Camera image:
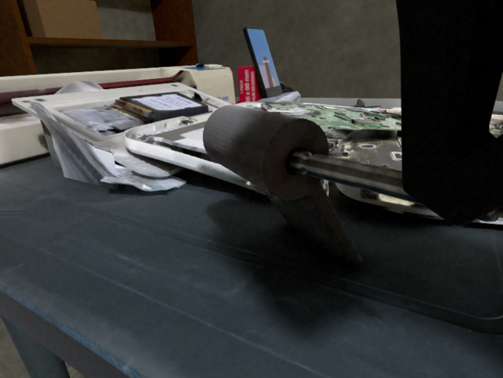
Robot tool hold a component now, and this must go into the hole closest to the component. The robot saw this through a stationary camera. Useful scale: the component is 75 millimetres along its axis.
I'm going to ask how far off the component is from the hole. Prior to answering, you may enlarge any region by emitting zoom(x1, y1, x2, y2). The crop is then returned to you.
zoom(260, 90, 370, 200)
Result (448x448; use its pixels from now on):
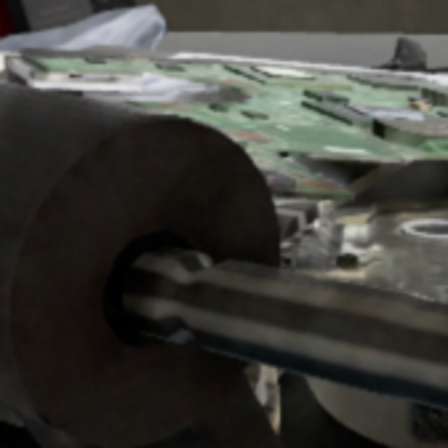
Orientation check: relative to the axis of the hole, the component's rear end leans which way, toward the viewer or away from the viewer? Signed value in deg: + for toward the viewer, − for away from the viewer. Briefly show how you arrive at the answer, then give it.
If it were straight, the component would be seen about 40° from end-on
It's seen about 42° from end-on
Its rear end leans 42 - 40 = 2° away from the viewer, so its leading end points toward the viewer
=> -2
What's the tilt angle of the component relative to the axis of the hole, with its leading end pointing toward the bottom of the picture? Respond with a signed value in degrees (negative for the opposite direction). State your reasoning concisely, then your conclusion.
Leading end at (150, 289)
20 mm back along its center line: (327, 329)
If it were straight, that would be at (312, 351)
The difference has a component of 26.1 px toward the top of the picture
At about 13.5 px/mm, that's 26.1 / 13.5 = 1.9 mm
Its rear end leans asin(1.9 / 20) = 5° that way, so its leading end points toward the bottom of the picture
=> 5
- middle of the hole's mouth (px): (153, 289)
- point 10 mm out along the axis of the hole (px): (227, 318)
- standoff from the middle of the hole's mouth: 0.4 mm
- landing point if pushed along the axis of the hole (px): (146, 288)
